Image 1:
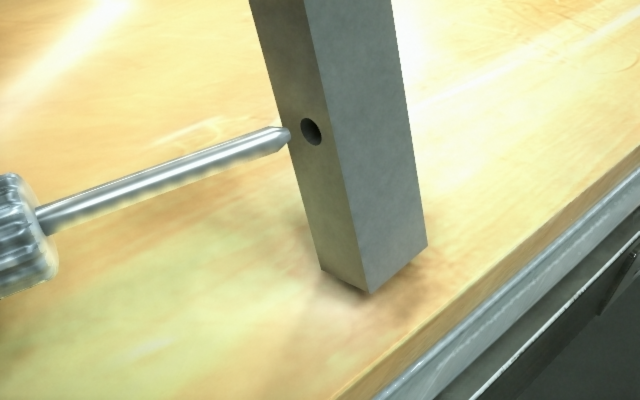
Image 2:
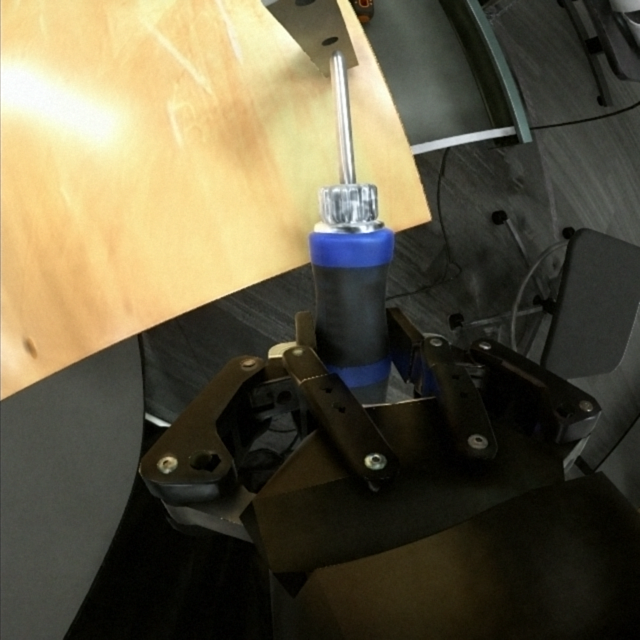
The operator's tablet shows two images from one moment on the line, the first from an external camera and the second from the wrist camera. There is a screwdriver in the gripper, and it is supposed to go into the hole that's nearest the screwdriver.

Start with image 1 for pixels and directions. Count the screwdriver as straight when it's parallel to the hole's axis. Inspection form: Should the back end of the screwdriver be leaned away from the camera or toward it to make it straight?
The back end should be leaned 16° toward the camera.

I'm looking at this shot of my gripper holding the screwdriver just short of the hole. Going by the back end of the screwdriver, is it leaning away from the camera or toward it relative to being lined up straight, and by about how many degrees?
Away from the camera, 16°

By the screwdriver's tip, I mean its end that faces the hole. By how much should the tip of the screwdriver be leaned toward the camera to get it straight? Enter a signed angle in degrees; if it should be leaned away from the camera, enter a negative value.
-16°

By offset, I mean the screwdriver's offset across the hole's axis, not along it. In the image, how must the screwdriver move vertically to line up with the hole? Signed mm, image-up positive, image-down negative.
-2 mm

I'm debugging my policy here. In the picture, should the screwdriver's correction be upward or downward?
Downward

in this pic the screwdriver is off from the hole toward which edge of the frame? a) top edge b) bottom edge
a

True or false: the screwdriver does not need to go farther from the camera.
False

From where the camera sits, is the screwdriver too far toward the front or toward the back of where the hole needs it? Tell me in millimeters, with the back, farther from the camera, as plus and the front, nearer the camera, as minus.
-2 mm

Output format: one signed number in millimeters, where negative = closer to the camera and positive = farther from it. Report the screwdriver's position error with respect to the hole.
-2

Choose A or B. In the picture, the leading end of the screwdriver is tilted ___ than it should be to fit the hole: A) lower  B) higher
A
